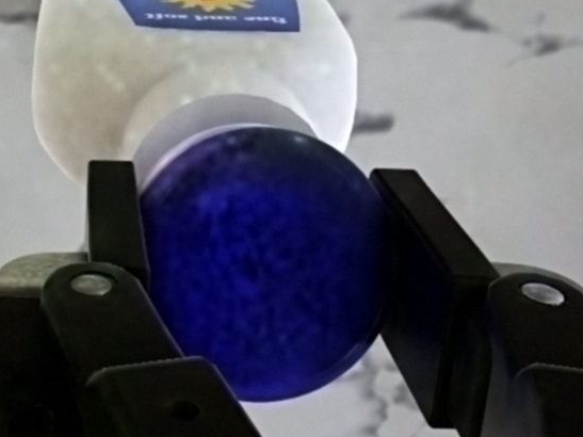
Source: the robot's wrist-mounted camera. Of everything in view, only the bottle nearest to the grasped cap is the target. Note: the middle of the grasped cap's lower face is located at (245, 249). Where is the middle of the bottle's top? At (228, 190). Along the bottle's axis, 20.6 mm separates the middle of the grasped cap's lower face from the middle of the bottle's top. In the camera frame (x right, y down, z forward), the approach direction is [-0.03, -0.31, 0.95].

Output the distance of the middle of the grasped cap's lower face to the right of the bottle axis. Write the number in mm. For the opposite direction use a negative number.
-0.5
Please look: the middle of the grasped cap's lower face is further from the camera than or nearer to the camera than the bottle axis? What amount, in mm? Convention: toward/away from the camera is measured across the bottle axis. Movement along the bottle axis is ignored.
further, 0.5 mm
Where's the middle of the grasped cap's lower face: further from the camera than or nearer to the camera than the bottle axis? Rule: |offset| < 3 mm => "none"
none
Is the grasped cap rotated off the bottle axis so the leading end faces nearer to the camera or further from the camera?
further
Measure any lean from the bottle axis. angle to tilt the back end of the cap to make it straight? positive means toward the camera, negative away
-18°
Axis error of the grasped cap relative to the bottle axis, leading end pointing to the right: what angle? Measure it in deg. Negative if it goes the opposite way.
-7
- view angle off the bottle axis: 26°
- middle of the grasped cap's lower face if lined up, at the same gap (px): (247, 246)
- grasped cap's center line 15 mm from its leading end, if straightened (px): (262, 299)
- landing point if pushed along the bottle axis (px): (226, 193)
